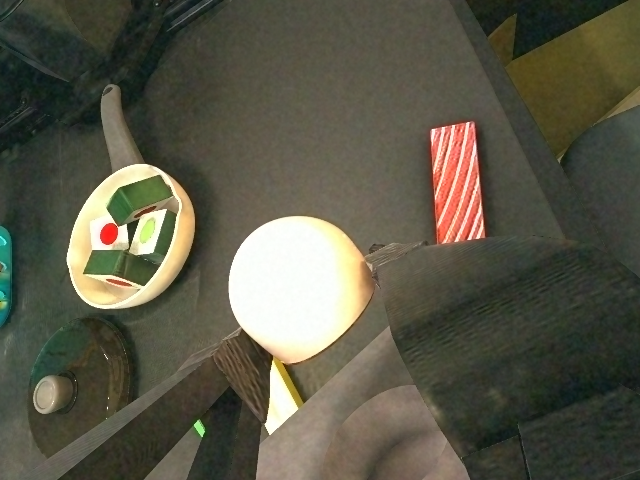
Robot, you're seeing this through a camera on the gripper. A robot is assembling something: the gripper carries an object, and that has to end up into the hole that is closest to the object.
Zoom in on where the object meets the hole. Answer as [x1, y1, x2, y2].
[200, 130, 550, 480]
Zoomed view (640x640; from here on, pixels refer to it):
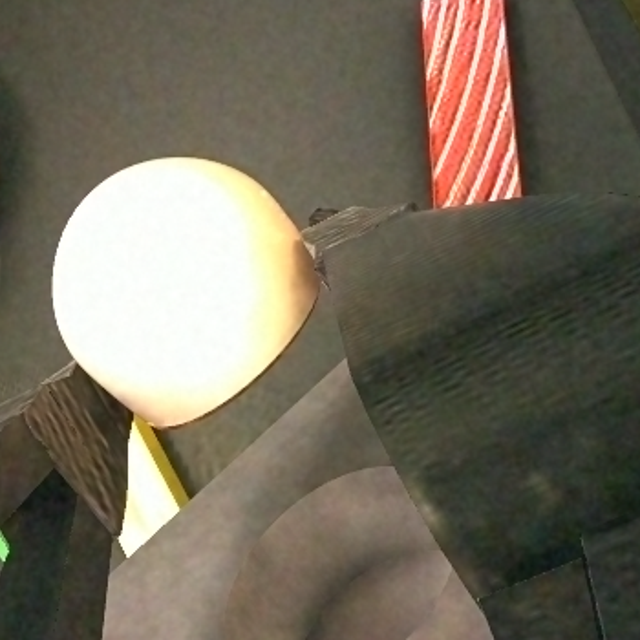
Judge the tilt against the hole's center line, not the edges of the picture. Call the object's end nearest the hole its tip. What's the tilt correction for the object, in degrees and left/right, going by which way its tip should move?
7.7° left
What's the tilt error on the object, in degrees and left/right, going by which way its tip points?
7.7° right
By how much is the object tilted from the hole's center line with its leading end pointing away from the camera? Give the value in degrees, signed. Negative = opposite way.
4.2
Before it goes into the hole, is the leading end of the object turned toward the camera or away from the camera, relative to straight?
away
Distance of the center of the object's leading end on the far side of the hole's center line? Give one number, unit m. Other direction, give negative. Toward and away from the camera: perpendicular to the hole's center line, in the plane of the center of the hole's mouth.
0.0064
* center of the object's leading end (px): x=232, y=338
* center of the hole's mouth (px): x=334, y=563
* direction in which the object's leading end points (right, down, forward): [0.64, 0.74, 0.21]
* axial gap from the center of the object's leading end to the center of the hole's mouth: 0.0365 m
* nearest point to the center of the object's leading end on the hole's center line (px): x=204, y=375
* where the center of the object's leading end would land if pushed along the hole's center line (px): x=353, y=516
